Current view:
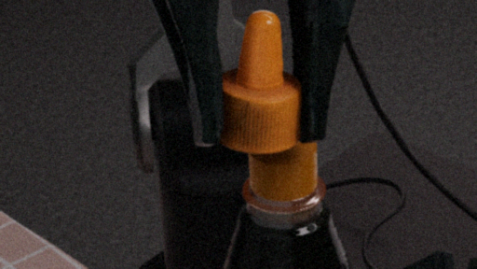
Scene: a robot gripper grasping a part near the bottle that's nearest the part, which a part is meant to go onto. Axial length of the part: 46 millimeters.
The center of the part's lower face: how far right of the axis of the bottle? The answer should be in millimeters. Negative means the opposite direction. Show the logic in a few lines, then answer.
Lower end at (256, 133), bottle at (282, 146)
Gap along the axis ≈ 12.4 mm
Pushed straight on, it lands at (257, 163)
Its miss has a component of 25.5 px left
Scale that way ≈ 2.75 px/mm
Offset = 25.5 / 2.75 = 9.3 mm
So: -9.3
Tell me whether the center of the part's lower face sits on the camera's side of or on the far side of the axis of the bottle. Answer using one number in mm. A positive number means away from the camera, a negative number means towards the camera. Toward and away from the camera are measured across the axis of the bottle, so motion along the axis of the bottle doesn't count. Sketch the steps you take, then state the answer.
Lower end at (256, 133), bottle at (282, 146)
Gap along the axis ≈ 12.4 mm
Pushed straight on, it lands at (257, 163)
Its miss has a component of 15.6 px towards the camera
Scale that way ≈ 1.46 px/mm
Offset = 15.6 / 1.46 = 10.7 mm
So: -10.7
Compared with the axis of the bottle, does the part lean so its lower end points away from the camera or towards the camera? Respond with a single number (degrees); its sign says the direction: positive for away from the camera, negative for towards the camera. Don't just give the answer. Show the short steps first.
Lower end at (256, 133)
30 mm back along its center line: (261, 55)
If it were straight, that would be at (253, 58)
The difference has a component of 2.6 px away from the camera
At about 1.34 px/mm, that's 2.6 / 1.34 = 1.9 mm
Its top leans asin(1.9 / 30) = 4° that way, so its lower end points towards the camera
So: -4
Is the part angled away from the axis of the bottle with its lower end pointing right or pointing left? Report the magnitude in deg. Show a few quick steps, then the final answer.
Lower end at (256, 133)
30 mm back along its center line: (261, 55)
If it were straight, that would be at (253, 58)
The difference has a component of 8.2 px right
At about 2.92 px/mm, that's 8.2 / 2.92 = 2.8 mm
Its top leans asin(2.8 / 30) = 5° that way, so its lower end points left
So: Left, 5°
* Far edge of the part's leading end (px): (255, 113)
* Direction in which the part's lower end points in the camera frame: [-0.06, 0.89, 0.46]
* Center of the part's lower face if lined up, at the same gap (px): (281, 117)
